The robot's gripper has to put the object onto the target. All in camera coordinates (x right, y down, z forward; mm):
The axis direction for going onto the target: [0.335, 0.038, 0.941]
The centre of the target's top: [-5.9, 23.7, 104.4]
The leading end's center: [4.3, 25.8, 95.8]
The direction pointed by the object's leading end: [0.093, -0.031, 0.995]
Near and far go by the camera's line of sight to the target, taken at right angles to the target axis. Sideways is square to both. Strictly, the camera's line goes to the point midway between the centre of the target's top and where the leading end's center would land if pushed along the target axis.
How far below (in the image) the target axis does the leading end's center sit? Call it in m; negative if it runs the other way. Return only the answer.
+0.0085
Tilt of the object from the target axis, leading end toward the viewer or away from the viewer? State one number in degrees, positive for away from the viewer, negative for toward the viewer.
+10
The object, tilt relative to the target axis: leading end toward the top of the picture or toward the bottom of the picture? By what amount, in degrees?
11 degrees up
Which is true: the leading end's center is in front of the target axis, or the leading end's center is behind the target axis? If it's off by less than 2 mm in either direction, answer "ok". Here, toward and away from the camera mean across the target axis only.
In front
